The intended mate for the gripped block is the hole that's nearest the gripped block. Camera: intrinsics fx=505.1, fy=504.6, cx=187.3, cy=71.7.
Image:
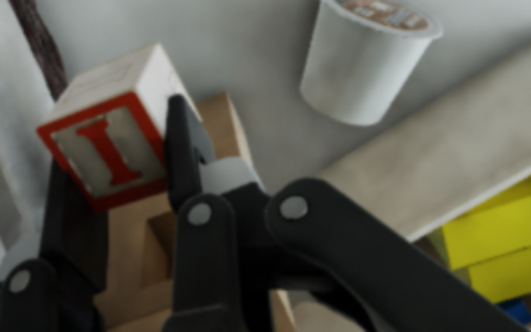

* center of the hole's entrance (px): (187, 235)
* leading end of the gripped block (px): (151, 165)
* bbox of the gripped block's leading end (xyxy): [93, 121, 202, 214]
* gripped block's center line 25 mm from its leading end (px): (108, 94)
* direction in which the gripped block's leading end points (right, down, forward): [0.44, 0.83, 0.34]
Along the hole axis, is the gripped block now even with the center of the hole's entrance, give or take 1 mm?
no
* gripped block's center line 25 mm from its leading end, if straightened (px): (112, 92)
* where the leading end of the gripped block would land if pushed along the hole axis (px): (188, 234)
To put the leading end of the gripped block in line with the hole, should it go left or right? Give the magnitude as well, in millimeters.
left, 0.3 mm
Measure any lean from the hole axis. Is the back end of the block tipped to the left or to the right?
left
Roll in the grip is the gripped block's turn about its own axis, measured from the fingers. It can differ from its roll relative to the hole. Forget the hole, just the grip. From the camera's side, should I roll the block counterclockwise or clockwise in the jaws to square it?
counterclockwise
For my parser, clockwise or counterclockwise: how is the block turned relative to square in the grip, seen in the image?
clockwise
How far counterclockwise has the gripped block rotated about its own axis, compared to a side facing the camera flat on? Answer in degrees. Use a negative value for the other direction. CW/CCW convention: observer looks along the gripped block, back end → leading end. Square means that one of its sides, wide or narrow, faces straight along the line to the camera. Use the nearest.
-28.6
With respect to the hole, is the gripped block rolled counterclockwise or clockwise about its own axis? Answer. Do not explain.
clockwise
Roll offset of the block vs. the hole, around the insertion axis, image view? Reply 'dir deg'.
cw 10.4
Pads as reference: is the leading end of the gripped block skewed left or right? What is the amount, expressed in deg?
right, 1.3°
